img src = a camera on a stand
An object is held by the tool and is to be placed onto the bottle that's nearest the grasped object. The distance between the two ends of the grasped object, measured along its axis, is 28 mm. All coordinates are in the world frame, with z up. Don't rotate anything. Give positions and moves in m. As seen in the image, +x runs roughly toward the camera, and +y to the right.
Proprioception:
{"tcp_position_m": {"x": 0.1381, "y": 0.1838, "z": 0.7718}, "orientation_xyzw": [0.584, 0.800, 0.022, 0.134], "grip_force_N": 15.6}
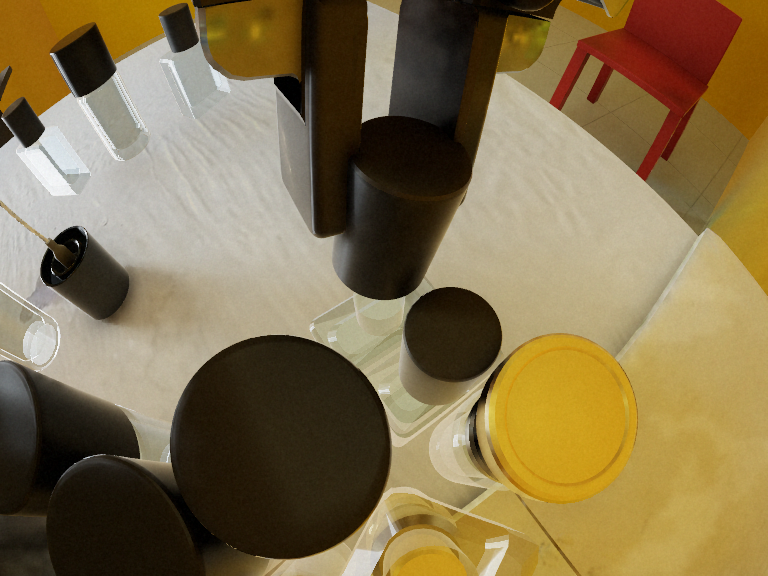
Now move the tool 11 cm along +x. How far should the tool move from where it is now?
{"x": 0.1100, "y": 0.0000, "z": 0.0000}

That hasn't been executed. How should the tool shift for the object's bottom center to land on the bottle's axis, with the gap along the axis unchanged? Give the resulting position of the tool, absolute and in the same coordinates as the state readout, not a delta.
{"x": 0.1381, "y": 0.1834, "z": 0.7718}

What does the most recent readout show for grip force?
15.6 N
